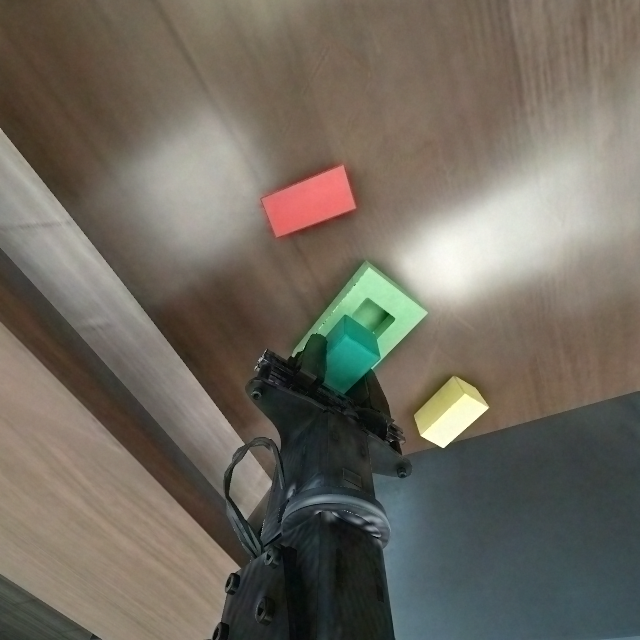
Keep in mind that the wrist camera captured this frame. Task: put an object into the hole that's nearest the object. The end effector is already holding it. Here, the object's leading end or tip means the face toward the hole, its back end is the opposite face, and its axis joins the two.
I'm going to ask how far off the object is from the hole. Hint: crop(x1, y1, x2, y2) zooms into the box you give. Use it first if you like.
crop(220, 230, 440, 450)
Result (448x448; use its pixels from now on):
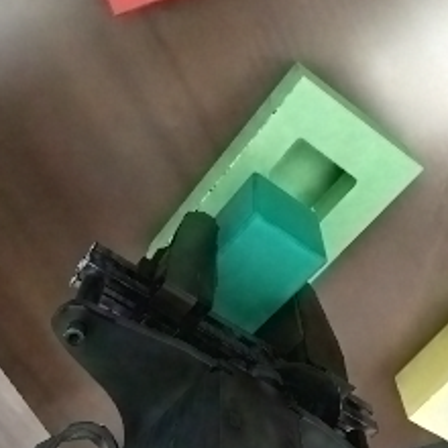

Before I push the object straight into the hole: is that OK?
Not yet. Swing the object's back end 4° toward the camera, pivoting on its leading end. Move the object 17 mm right and 2 mm toward the camera. Then guide it straight in.
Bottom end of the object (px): (235, 248)
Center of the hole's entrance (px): (278, 215)
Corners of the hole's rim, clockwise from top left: (299, 135), (359, 180), (260, 285), (203, 247)
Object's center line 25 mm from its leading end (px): (233, 291)
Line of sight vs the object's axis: 34°
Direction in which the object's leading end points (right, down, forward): [0.07, -0.46, 0.88]
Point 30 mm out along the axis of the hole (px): (283, 253)
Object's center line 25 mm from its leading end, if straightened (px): (234, 286)
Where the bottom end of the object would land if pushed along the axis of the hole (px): (236, 220)
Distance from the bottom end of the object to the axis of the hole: 17 mm
